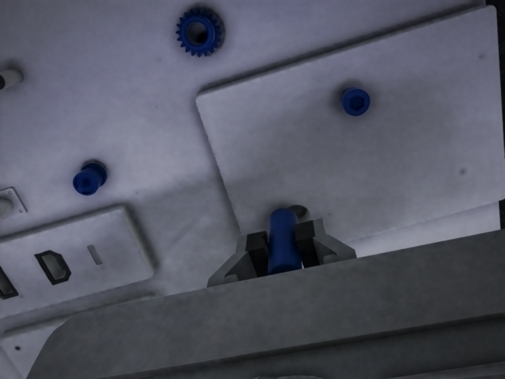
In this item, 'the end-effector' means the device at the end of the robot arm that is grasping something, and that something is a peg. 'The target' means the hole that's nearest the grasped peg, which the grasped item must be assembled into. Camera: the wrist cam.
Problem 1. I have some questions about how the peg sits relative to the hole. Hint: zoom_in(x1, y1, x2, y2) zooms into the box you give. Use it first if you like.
zoom_in(250, 180, 360, 290)
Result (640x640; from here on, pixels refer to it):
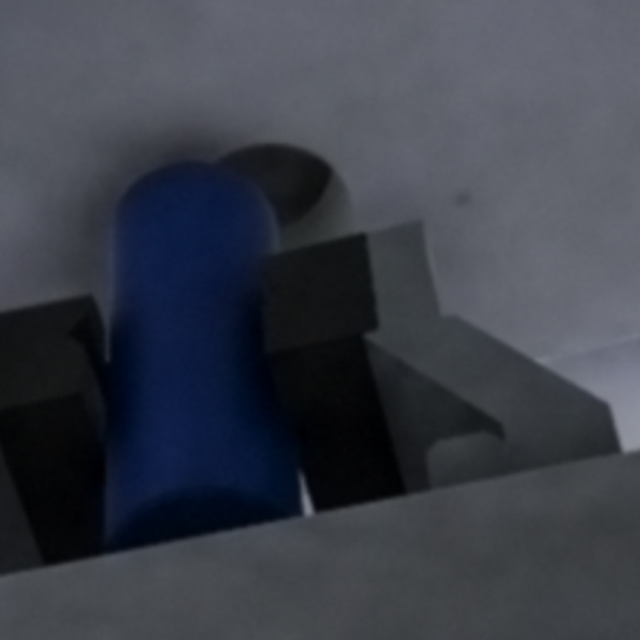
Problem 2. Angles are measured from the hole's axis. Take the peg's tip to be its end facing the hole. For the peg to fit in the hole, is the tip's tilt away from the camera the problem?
No
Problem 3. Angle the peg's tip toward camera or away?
away
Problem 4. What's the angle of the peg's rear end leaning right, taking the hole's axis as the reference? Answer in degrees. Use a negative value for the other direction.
-5
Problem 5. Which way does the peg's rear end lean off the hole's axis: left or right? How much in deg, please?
5 deg left
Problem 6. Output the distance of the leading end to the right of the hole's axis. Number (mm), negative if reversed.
-7.2
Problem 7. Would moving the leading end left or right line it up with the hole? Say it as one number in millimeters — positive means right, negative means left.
7.2
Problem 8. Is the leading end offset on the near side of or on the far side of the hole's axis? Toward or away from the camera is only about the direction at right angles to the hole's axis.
near side
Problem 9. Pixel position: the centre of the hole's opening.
[267, 221]
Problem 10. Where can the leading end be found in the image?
[193, 229]
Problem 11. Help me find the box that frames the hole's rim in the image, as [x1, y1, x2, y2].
[182, 144, 351, 295]
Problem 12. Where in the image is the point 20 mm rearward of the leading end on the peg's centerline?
[198, 352]
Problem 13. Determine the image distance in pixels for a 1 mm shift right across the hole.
10.2
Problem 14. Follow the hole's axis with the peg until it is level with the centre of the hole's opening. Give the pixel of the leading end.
[189, 207]
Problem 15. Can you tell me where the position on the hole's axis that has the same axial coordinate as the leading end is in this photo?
[272, 244]
